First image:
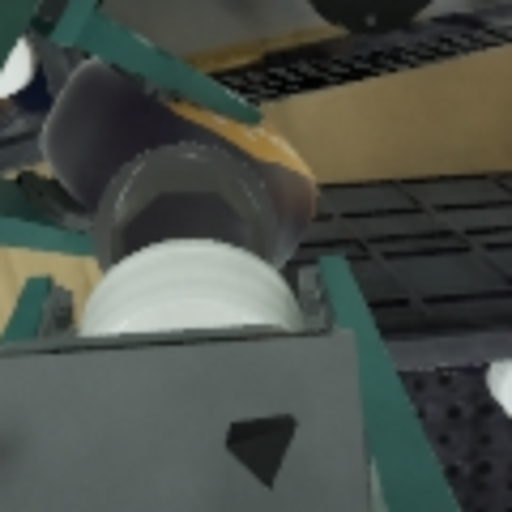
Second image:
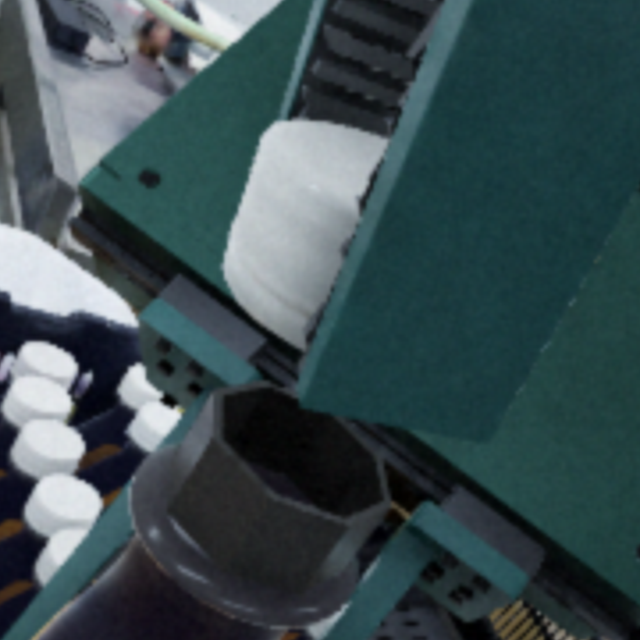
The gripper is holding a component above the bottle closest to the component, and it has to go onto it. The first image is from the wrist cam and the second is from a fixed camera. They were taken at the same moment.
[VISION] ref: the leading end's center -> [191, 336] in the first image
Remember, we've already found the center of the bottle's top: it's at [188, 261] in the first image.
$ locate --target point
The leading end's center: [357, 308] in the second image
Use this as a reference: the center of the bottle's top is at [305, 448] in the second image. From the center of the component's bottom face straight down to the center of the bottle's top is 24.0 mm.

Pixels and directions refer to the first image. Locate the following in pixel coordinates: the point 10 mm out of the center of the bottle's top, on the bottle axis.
[189, 278]
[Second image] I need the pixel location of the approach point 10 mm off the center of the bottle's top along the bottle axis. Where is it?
[339, 398]
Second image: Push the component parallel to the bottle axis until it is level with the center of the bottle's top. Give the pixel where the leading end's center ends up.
[273, 436]
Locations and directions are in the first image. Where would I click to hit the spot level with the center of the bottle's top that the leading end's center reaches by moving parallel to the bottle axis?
[189, 288]
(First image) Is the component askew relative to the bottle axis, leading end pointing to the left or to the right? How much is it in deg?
right, 1°
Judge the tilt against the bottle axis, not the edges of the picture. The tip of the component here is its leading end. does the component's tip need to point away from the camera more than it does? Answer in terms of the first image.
yes
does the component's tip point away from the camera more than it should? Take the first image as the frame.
no
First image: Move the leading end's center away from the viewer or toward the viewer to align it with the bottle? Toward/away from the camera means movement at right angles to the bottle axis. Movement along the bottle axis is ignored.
toward
